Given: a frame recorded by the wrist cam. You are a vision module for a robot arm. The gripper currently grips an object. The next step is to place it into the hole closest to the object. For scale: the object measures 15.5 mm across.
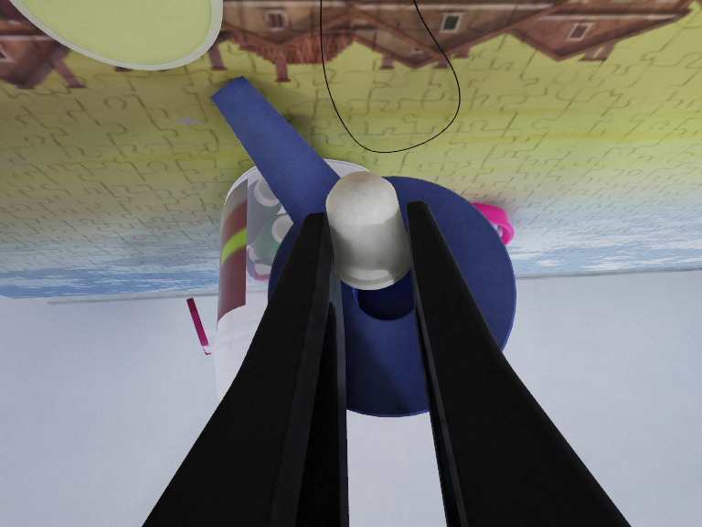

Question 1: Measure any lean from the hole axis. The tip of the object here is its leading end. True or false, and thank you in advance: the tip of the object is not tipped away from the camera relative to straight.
True
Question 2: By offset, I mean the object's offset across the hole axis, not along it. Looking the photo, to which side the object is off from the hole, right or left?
Left
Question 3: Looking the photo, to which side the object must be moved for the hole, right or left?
Right
